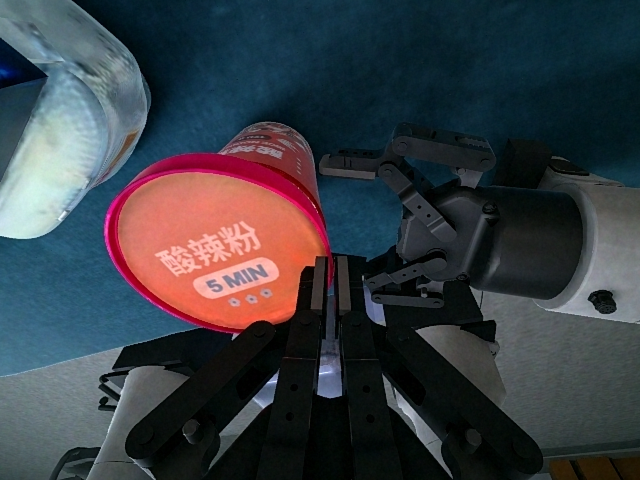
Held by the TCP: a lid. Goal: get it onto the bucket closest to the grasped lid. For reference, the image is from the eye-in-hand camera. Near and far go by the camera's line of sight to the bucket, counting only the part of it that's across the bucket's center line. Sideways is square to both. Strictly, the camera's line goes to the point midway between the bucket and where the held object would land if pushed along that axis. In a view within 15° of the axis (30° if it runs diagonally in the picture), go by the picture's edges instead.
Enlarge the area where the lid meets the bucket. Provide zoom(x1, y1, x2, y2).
zoom(100, 10, 430, 340)
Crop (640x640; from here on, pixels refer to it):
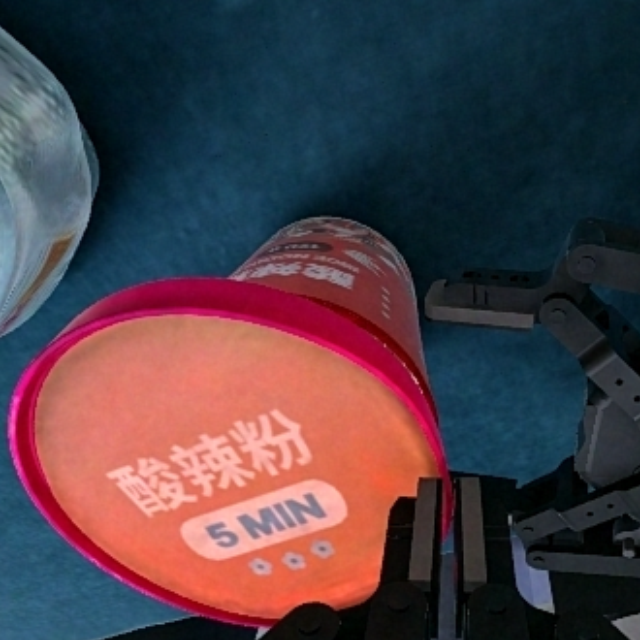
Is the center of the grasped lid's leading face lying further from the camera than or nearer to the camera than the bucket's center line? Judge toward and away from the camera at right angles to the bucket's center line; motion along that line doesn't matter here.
Nearer
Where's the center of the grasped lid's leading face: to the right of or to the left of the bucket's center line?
Left
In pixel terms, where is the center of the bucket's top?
x=290, y=437
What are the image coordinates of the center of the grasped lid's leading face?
x=250, y=471
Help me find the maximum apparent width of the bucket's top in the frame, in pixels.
308 px
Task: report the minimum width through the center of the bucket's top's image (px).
235 px
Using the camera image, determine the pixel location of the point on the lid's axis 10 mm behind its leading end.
x=241, y=494
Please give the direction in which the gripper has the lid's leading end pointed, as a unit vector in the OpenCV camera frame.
[0.02, -0.62, 0.79]
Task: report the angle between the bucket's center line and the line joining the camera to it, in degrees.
40°
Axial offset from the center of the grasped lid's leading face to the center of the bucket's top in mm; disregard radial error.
40.2 mm
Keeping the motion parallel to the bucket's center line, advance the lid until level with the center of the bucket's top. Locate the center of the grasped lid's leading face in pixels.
x=278, y=395
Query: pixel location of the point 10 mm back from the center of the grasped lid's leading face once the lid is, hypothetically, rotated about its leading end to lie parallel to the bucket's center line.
x=241, y=494
